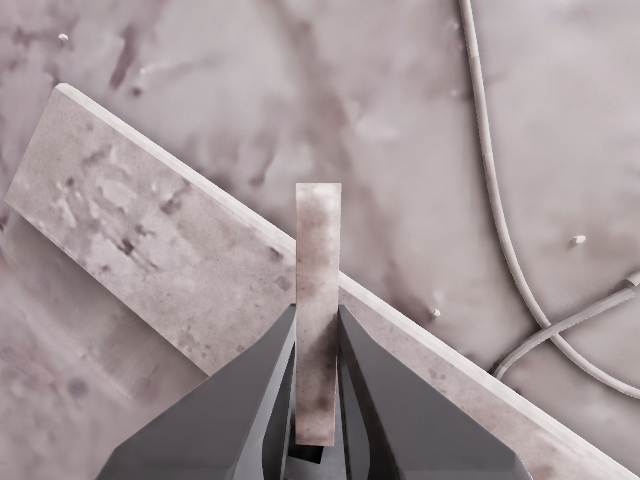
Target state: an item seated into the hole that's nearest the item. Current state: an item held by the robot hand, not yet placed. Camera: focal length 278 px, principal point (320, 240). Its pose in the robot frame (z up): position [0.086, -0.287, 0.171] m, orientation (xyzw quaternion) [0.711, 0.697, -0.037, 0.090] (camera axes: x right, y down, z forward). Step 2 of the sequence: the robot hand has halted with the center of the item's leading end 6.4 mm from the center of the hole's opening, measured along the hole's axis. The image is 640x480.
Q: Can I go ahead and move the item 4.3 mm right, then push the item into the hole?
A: Not yet. That move goes the wrong way. Tilt the item's rear end 5° right and 4° farther from the camera, pivoting on its leading end. Turn it 9° clockwise, as seen from its rear end. Move the item 4.3 mm left. Then slide it straight in.
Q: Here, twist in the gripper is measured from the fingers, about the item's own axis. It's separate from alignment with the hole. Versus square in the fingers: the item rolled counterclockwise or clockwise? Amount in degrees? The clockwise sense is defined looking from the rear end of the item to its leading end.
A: 2° clockwise
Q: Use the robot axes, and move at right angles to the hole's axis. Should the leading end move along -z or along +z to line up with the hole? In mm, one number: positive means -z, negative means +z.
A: -0.7
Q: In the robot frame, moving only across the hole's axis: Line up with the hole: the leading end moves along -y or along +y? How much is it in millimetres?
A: 4.2 mm -y
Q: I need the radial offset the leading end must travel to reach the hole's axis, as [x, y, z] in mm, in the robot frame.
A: [-0.6, -4.2, 0.7]
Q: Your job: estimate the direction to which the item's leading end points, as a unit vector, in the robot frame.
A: [0.99, -0.06, -0.09]
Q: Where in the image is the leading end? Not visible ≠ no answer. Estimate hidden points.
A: (315, 430)
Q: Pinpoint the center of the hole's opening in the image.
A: (304, 442)
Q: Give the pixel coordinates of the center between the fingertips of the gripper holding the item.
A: (317, 315)
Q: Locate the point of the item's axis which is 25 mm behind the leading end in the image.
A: (316, 379)
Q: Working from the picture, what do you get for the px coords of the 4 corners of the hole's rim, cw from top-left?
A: (290, 424), (326, 433), (320, 464), (279, 453)
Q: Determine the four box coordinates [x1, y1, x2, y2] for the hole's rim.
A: [279, 424, 326, 464]
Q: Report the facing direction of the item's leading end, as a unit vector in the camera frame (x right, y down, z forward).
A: [-0.02, 0.99, 0.17]
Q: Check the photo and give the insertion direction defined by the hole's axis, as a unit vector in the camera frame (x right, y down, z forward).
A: [-0.11, 0.99, 0.10]
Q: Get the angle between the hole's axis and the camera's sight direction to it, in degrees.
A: 48
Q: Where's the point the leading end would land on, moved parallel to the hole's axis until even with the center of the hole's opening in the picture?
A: (313, 443)
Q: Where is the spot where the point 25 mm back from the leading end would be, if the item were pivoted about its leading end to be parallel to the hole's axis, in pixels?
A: (321, 377)
